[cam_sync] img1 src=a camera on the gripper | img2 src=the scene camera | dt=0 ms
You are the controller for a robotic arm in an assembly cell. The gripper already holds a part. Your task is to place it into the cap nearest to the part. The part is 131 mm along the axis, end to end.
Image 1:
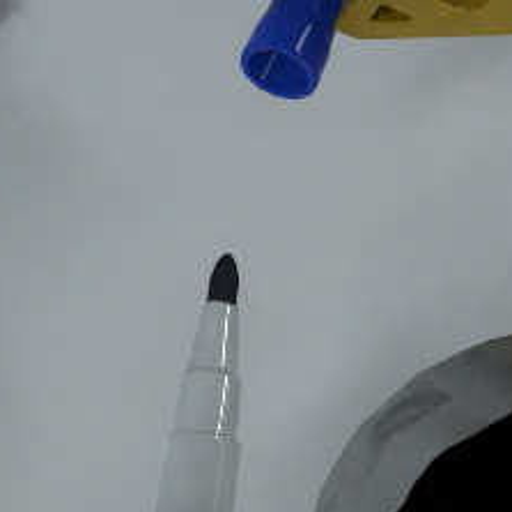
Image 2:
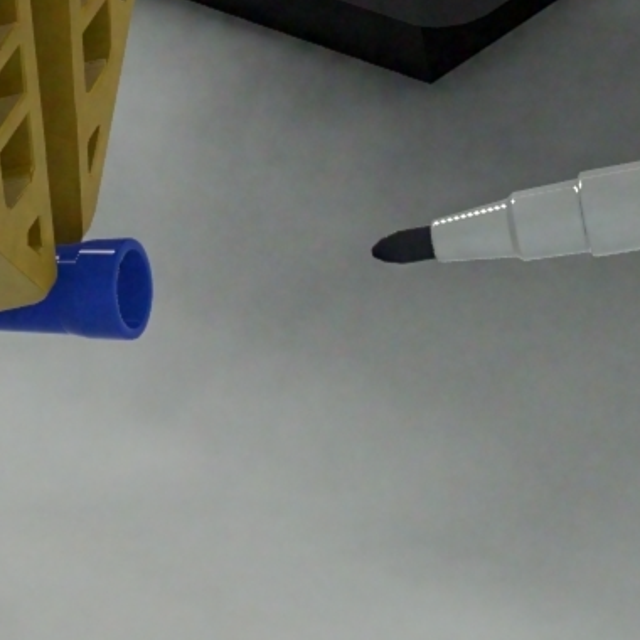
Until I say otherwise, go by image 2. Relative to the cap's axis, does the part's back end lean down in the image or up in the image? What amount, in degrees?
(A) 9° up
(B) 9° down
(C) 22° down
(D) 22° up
A
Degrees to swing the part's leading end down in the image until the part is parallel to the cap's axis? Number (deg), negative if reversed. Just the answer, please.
-9
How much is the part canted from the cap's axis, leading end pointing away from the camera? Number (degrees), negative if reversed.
-12
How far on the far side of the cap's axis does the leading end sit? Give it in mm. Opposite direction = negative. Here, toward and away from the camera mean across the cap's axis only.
2.4
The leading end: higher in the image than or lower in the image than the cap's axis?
Higher
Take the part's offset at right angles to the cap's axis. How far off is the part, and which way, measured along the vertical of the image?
4.7 mm toward the top
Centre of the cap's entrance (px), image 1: (277, 73)
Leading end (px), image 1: (227, 254)
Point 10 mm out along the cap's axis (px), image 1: (255, 123)
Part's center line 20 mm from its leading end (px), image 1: (211, 378)
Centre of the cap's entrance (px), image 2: (133, 289)
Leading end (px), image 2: (371, 252)
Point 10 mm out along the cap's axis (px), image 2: (201, 288)
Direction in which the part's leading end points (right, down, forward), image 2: [-0.97, 0.17, 0.16]
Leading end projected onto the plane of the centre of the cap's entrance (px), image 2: (140, 254)
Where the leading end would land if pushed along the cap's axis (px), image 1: (306, 76)
